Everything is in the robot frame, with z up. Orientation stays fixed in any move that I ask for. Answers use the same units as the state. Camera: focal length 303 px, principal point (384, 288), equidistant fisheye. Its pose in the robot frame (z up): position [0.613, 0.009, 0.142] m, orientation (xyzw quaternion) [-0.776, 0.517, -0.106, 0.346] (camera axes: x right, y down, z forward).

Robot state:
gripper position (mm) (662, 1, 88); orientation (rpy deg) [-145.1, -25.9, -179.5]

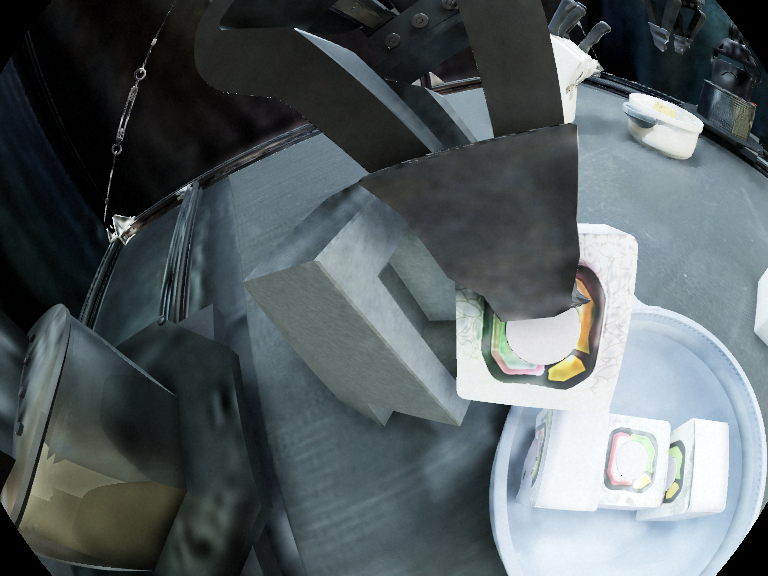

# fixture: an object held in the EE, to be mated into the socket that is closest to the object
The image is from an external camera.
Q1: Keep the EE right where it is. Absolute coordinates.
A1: (662, 1, 88)
